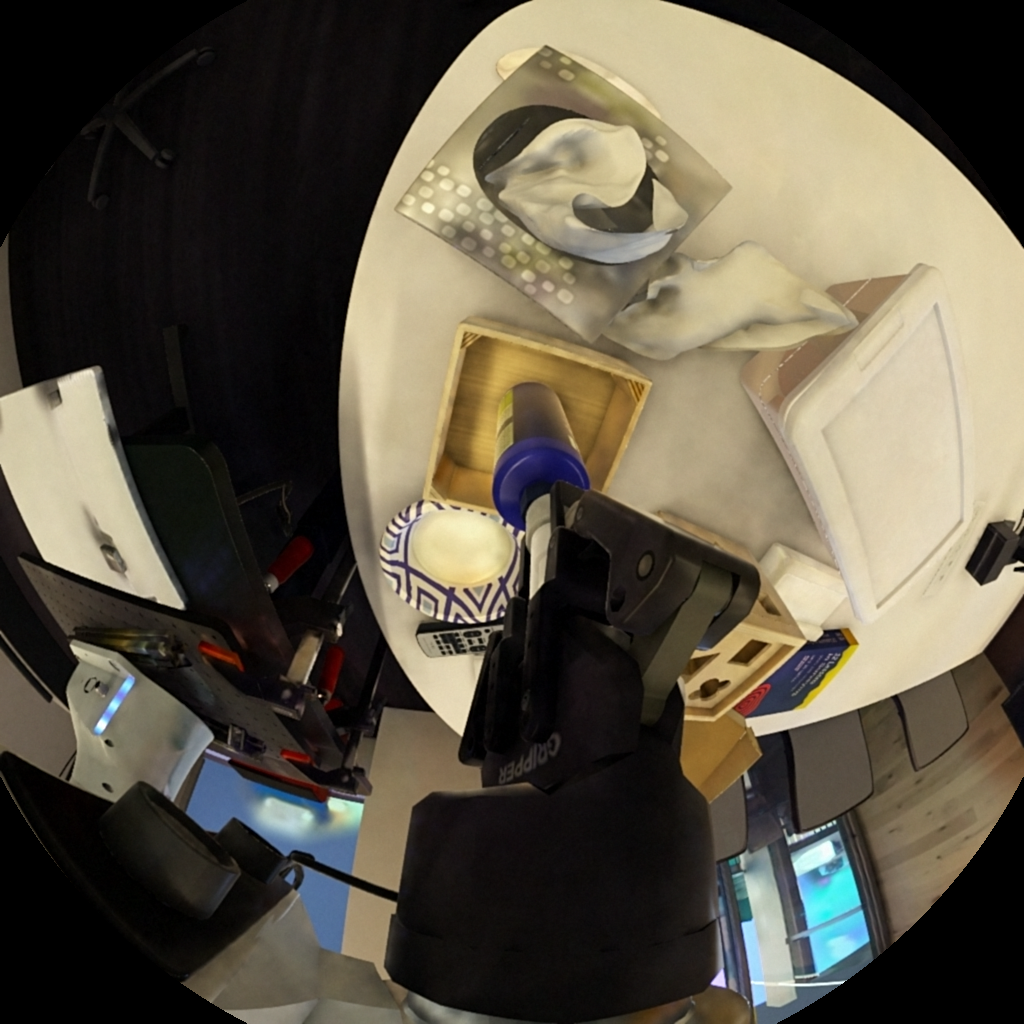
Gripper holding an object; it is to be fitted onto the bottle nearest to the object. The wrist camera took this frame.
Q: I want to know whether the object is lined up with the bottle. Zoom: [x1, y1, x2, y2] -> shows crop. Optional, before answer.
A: [490, 460, 600, 570]
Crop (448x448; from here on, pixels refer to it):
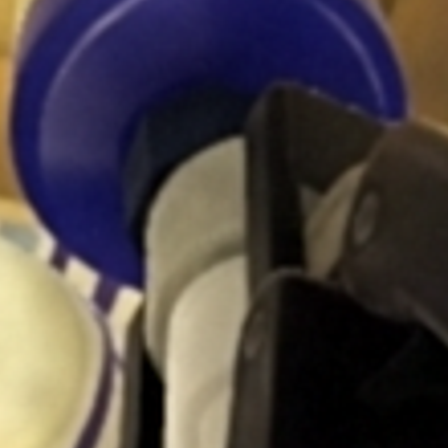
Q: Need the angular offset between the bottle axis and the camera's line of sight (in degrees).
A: 33.3
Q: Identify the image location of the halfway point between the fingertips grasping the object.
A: (274, 233)
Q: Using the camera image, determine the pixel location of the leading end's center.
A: (270, 235)
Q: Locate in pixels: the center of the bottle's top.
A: (222, 224)
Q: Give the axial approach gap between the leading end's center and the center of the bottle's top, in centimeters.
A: 0.35
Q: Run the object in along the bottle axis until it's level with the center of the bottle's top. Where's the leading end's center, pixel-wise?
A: (268, 218)
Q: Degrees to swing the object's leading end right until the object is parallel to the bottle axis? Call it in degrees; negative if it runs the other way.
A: -4.3
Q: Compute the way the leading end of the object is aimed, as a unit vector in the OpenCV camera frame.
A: [0.06, -0.59, 0.80]
